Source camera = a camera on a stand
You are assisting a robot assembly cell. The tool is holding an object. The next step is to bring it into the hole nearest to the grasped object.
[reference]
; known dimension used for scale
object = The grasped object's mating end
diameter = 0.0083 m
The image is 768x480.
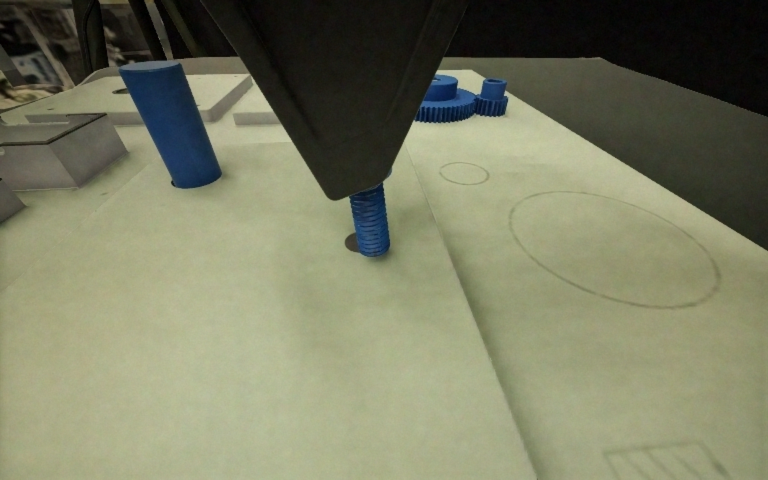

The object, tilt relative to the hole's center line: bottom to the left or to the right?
Right
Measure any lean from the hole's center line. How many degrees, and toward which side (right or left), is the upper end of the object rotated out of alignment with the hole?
6° to the left
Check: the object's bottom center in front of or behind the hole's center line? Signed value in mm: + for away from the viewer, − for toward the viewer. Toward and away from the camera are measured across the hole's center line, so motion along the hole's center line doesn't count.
-4.6
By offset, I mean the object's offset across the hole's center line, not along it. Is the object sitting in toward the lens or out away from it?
in
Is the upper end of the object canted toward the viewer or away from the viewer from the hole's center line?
Away
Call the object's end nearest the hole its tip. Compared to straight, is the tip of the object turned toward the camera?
Yes
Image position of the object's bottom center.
(374, 247)
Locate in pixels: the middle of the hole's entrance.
(361, 241)
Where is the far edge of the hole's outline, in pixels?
(361, 231)
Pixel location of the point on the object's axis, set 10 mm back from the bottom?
(369, 214)
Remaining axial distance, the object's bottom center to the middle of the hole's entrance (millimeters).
1.5 mm
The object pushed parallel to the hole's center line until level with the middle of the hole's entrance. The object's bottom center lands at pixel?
(374, 251)
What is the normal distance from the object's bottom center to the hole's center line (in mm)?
5.8
